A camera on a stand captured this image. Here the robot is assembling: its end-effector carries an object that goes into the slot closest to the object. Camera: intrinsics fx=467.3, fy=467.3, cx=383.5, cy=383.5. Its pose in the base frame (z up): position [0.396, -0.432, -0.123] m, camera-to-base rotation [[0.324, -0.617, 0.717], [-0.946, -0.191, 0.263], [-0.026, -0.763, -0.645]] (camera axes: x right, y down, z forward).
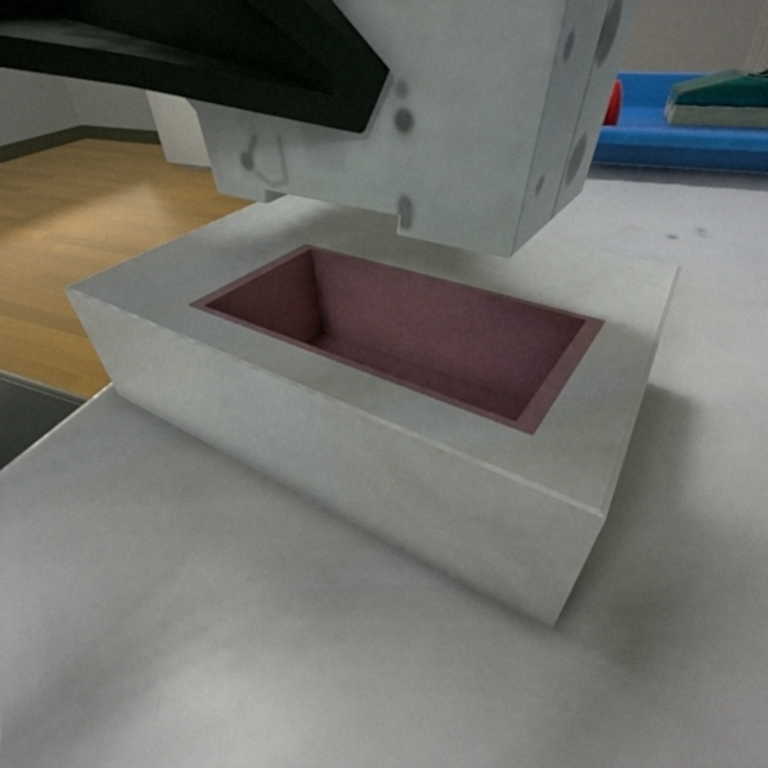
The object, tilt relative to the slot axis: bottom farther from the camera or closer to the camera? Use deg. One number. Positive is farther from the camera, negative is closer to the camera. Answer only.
+1

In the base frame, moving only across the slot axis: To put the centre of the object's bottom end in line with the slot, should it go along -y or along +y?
-y

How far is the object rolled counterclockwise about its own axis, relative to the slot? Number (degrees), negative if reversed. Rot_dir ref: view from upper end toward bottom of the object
0

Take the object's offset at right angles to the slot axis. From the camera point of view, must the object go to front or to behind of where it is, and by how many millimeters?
To front, 8.9 mm

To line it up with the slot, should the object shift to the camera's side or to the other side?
the camera's side

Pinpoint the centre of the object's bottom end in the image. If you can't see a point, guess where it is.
(390, 195)

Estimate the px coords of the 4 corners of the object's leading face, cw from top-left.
(218, 196), (311, 155), (581, 194), (525, 262)

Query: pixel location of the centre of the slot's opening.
(387, 312)

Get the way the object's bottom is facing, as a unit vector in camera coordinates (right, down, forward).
[0.05, 0.75, 0.66]

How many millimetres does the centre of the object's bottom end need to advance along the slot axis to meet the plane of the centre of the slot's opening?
22.9 mm

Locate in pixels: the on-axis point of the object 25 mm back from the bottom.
(384, 49)

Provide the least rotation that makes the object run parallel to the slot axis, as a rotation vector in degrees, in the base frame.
[1, 2, 0]

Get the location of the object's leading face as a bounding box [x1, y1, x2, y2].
[218, 155, 581, 262]

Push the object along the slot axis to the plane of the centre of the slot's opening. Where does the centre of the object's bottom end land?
(392, 292)

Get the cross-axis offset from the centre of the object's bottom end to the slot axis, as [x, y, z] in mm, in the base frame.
[-8.9, -1.6, 0.0]
